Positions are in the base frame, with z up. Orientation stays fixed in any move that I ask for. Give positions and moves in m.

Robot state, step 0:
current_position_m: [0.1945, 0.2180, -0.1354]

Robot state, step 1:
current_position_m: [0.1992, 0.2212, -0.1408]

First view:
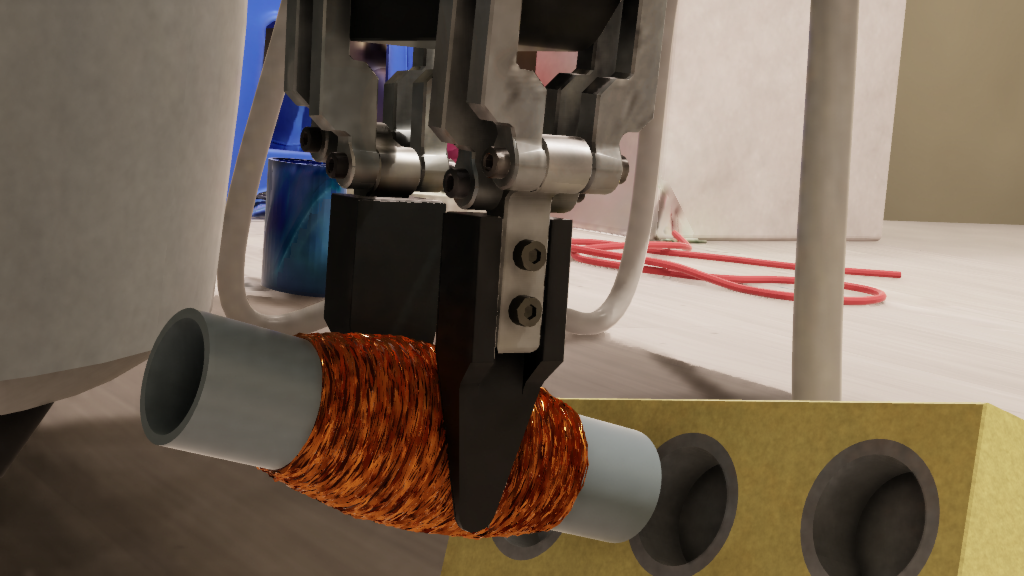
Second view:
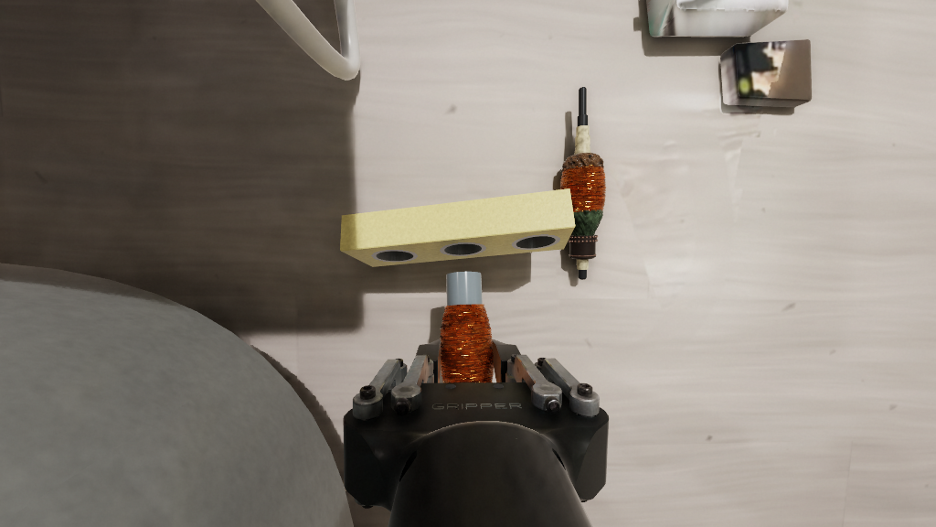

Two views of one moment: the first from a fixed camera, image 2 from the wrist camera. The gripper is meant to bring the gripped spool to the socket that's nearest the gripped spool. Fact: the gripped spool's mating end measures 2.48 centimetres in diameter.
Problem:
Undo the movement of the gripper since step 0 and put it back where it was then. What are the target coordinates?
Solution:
[0.1945, 0.2180, -0.1354]
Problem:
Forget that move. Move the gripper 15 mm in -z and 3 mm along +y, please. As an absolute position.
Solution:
[0.1992, 0.2242, -0.1558]
